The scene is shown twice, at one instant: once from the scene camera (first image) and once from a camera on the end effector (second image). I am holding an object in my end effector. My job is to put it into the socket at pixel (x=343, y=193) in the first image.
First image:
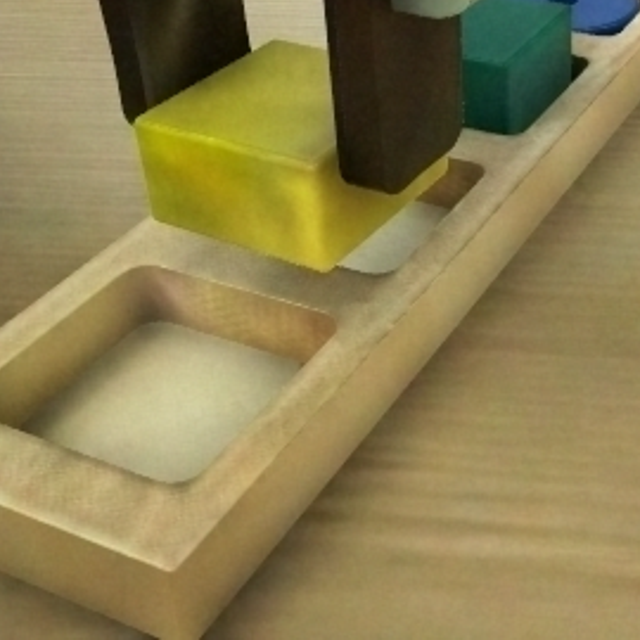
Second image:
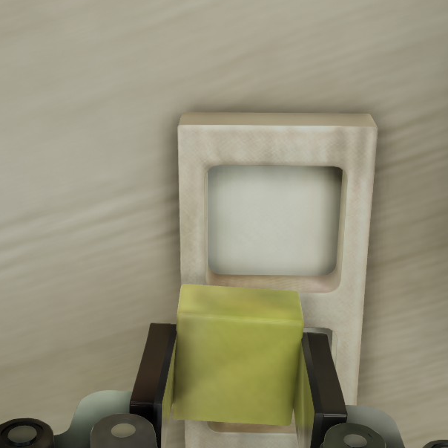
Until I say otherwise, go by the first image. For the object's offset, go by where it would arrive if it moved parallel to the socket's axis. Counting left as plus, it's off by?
6.2 mm
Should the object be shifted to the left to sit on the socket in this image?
No
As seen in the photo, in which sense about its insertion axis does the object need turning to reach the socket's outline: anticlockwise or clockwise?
anticlockwise
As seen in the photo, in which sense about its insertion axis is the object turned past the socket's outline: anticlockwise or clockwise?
clockwise
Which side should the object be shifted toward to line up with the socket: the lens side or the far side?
the far side
